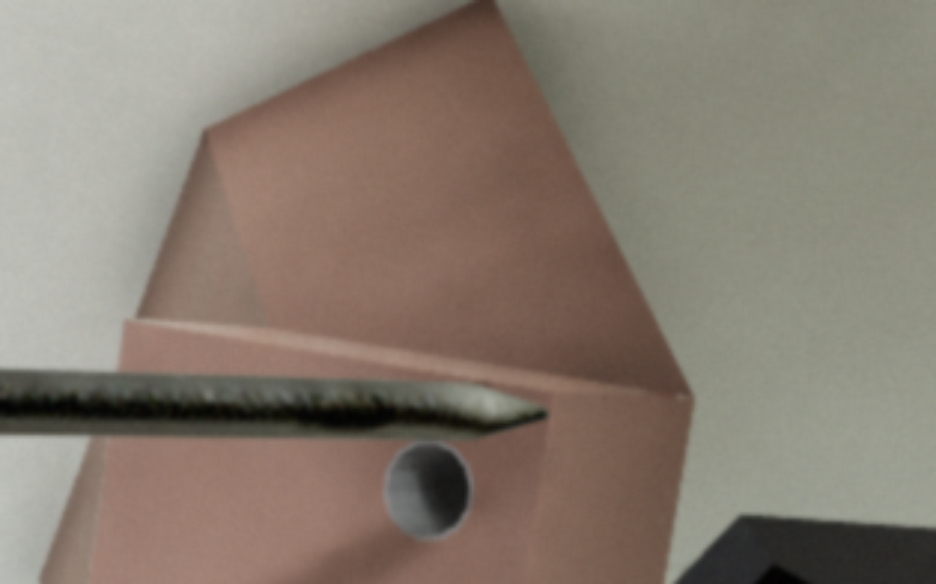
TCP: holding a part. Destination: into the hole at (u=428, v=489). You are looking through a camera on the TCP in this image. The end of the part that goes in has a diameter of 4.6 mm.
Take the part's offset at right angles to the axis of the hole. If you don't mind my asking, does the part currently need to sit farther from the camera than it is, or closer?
farther
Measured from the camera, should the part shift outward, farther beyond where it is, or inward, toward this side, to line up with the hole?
Outward
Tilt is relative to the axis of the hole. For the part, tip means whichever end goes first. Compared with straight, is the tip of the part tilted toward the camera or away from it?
The tip is tilted 12.1° toward the camera.
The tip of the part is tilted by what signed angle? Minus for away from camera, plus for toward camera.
+12.1°
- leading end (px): (544, 413)
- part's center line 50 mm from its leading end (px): (42, 403)
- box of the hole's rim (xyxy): [387, 443, 469, 536]
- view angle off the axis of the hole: 32.0°
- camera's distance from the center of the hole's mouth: 23.3 cm
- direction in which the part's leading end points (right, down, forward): [0.84, 0.00, 0.55]
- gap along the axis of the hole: 9 mm
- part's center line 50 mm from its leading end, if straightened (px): (154, 400)
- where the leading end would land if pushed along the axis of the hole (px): (603, 415)
